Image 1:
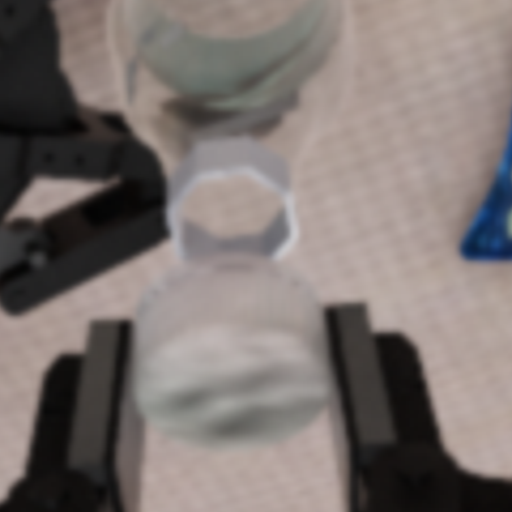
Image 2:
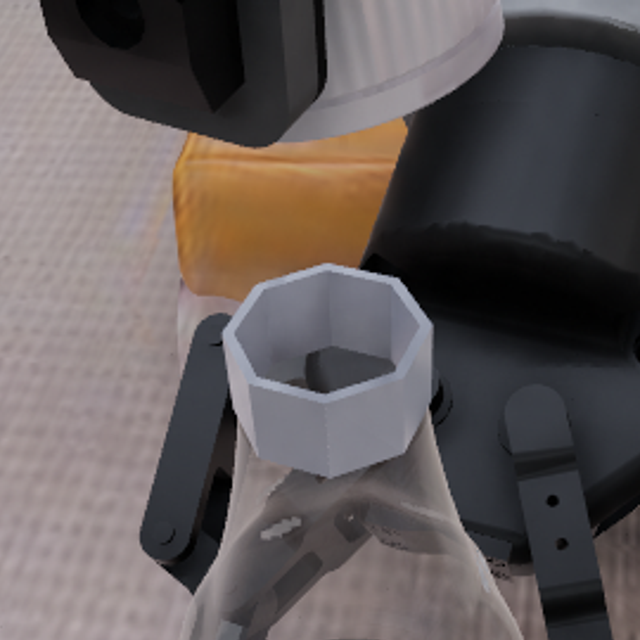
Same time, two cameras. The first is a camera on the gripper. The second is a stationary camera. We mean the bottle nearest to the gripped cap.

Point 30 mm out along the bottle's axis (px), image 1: x=232, y=315
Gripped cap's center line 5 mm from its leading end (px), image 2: x=334, y=14
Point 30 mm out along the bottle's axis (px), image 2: x=312, y=113
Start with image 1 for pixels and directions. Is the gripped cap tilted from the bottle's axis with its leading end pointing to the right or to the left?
Left
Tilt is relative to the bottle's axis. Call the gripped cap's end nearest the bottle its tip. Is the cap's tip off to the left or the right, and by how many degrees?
The left, 2°
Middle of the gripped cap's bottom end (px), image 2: x=346, y=62
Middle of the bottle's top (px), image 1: x=232, y=224
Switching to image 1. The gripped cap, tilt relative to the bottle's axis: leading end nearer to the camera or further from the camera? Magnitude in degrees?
Nearer, 12 degrees
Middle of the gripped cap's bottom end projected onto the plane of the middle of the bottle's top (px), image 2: x=357, y=337
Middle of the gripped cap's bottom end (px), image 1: x=229, y=318
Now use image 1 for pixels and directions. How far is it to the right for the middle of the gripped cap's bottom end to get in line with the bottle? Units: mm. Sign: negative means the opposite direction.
0.5
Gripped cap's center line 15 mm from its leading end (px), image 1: x=232, y=388
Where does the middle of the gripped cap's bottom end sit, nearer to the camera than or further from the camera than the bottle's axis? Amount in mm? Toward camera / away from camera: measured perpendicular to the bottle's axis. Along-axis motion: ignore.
Nearer, 4.2 mm
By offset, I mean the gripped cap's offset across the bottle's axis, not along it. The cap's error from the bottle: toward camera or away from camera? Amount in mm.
Toward camera, 4.2 mm.
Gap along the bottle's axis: 36.7 mm
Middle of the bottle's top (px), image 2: x=326, y=328
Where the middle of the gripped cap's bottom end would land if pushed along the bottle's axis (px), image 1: x=229, y=206
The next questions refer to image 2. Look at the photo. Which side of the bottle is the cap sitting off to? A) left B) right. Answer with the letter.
B
